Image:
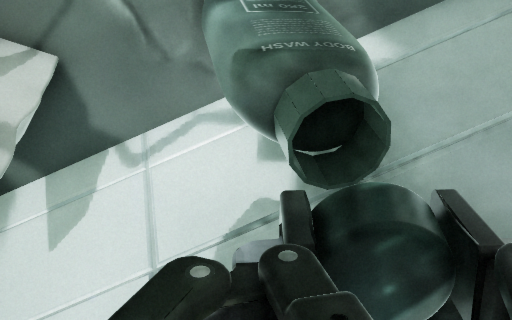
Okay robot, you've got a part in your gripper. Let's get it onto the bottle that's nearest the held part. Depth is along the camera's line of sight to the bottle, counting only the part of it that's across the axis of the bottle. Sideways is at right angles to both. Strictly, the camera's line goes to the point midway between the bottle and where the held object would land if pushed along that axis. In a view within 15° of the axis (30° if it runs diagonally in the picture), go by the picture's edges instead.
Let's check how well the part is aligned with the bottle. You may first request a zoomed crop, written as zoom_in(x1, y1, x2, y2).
zoom_in(220, 10, 510, 300)
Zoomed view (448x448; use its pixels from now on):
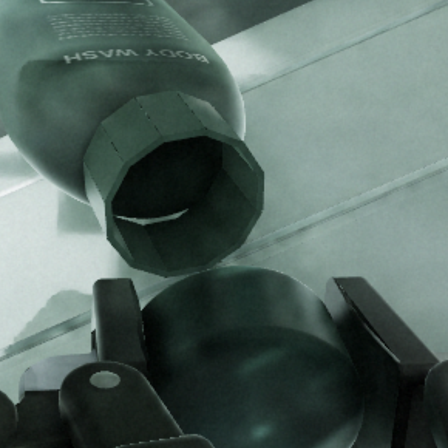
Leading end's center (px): [228, 344]
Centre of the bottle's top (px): [185, 206]
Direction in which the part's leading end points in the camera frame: [-0.01, -0.46, 0.89]
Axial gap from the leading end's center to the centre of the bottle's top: 21.7 mm
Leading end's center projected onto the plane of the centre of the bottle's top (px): [191, 280]
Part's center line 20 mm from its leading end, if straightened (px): [271, 416]
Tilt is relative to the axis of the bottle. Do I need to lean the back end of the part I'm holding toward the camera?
No.
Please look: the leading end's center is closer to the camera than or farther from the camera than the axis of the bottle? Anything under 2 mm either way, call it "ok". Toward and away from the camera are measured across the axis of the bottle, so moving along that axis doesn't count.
Farther
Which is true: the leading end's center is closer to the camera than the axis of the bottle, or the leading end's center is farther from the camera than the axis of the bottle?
Farther
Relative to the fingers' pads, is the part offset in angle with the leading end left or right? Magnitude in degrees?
0 deg
